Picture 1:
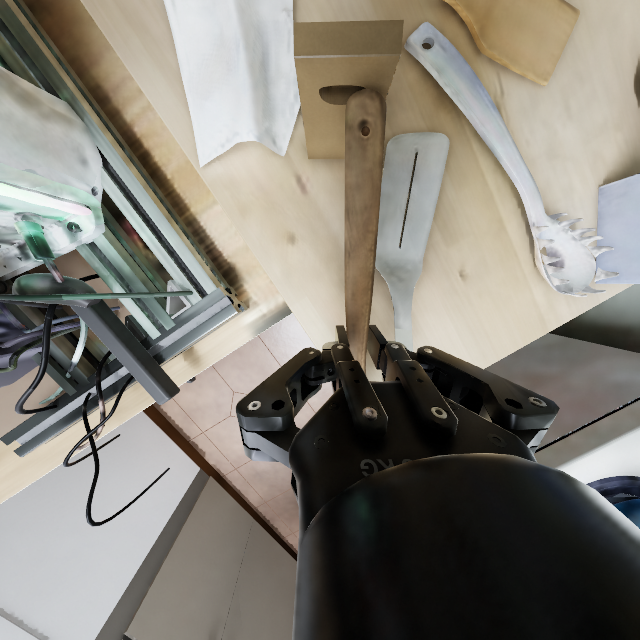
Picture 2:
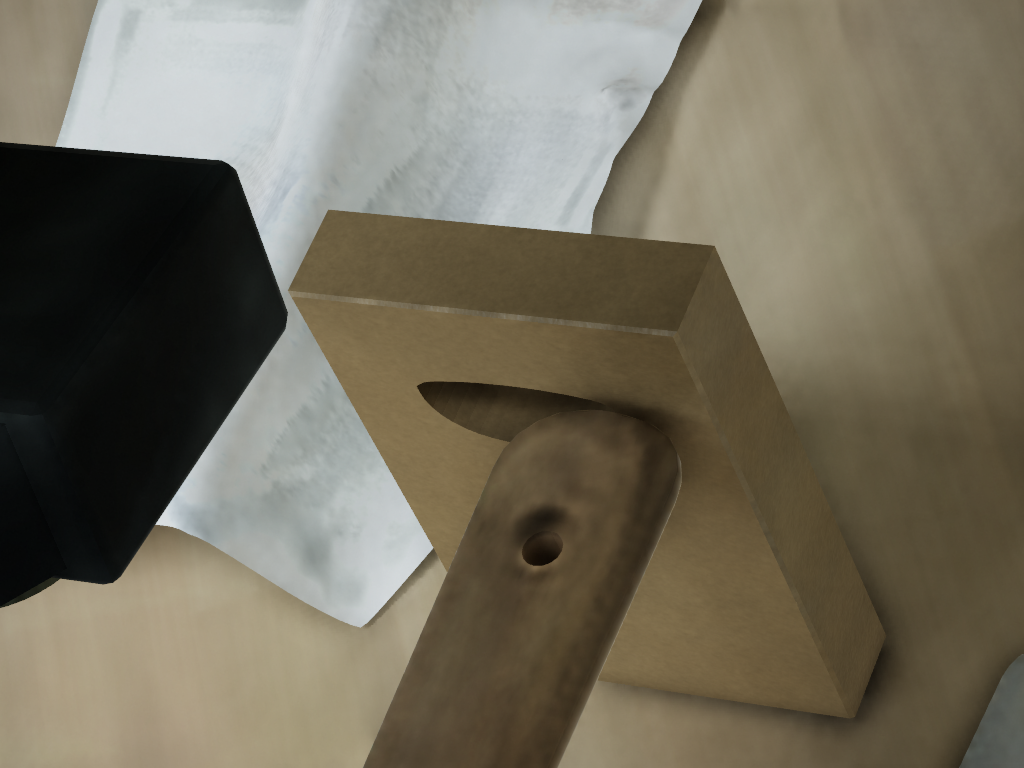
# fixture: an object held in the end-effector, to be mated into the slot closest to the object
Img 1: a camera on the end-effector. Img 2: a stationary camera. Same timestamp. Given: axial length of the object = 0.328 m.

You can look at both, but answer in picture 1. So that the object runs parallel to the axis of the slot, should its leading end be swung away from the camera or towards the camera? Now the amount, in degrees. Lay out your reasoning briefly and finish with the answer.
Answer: If it were straight, the object would be seen about 52° from end-on
It's seen about 52° from end-on
Its rear end leans 52 - 52 = 0°
Answer: 0°
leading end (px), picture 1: (365, 96)
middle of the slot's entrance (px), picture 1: (341, 95)
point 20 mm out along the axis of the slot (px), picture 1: (341, 129)
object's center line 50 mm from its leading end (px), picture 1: (362, 177)
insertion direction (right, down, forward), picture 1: [0.01, -0.98, -0.19]
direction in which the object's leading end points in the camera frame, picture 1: [0.00, -0.98, -0.18]
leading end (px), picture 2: (614, 431)
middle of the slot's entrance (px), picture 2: (523, 416)
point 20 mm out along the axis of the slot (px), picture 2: (472, 529)
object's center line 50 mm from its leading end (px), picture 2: (486, 724)
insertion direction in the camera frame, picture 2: [0.36, -0.79, 0.51]
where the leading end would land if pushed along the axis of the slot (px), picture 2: (620, 419)
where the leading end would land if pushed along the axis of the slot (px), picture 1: (365, 92)
